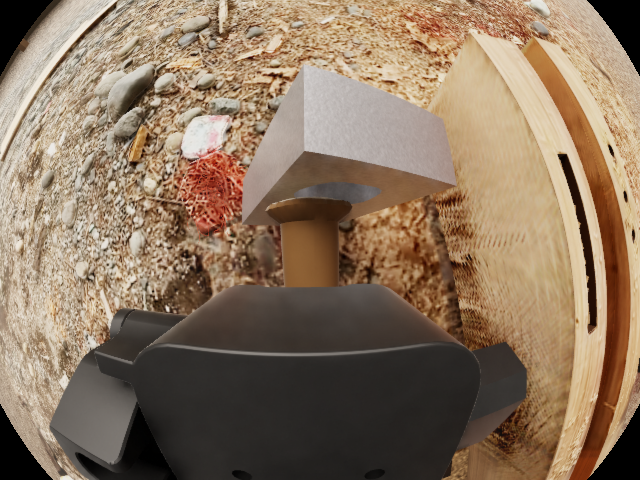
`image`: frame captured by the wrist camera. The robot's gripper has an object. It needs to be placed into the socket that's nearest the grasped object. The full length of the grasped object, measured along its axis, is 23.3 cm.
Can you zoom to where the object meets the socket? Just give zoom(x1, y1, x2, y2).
zoom(210, 120, 430, 340)
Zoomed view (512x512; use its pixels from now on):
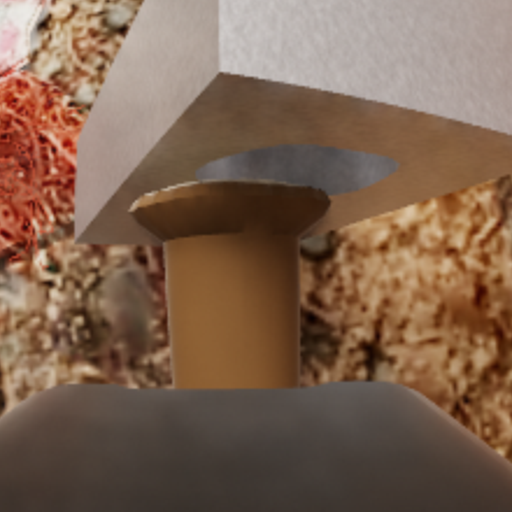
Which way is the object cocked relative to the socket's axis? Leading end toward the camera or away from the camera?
Toward
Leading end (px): (229, 187)
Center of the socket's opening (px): (297, 176)
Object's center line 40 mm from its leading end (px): (234, 337)
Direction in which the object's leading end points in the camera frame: [-0.04, -1.00, 0.04]
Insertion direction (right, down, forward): [-0.03, -0.99, 0.10]
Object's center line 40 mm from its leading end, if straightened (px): (234, 337)
